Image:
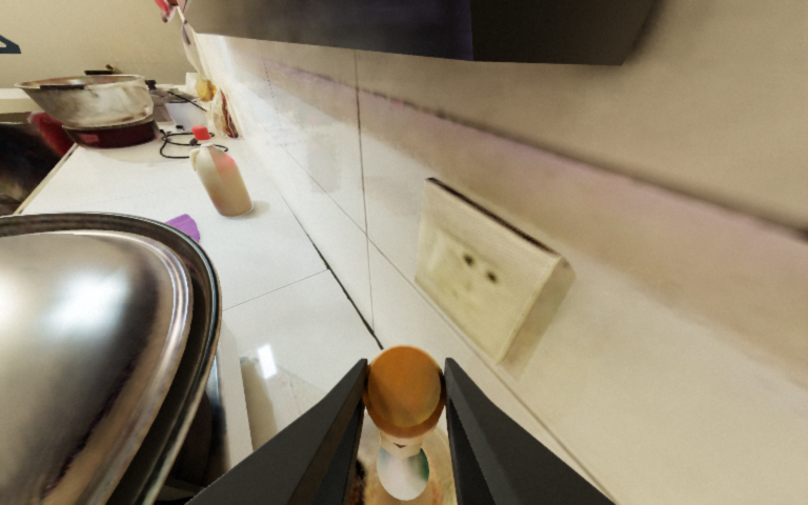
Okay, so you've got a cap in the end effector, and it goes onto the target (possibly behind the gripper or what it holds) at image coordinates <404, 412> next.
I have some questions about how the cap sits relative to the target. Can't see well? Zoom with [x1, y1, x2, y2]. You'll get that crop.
[350, 360, 480, 490]
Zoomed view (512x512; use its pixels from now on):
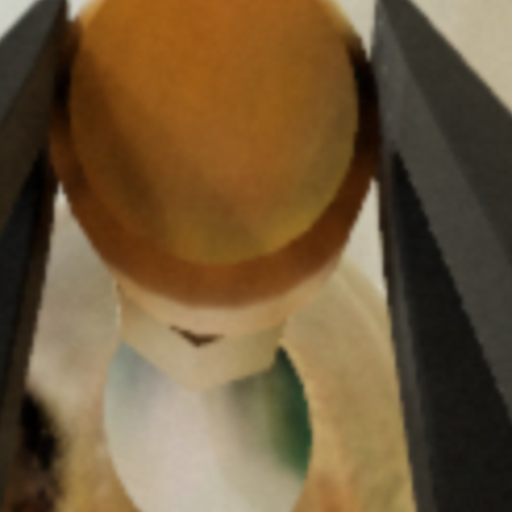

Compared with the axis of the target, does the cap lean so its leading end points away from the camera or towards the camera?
Away

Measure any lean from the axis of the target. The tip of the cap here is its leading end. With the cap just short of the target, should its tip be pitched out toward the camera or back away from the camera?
Out toward the camera

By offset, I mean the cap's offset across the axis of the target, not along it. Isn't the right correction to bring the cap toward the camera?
Yes

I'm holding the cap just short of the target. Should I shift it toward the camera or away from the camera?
I should shift it toward the camera.

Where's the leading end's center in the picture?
[218, 161]

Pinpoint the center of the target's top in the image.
[213, 205]

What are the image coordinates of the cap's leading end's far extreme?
[236, 17]

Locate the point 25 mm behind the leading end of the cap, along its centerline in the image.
[227, 102]

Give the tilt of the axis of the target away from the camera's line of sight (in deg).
17 degrees

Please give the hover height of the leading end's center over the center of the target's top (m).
0.0098 m

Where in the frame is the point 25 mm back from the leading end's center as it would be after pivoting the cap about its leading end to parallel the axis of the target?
[229, 74]

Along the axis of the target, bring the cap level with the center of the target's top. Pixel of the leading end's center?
[214, 189]

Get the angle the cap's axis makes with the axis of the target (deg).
6 degrees
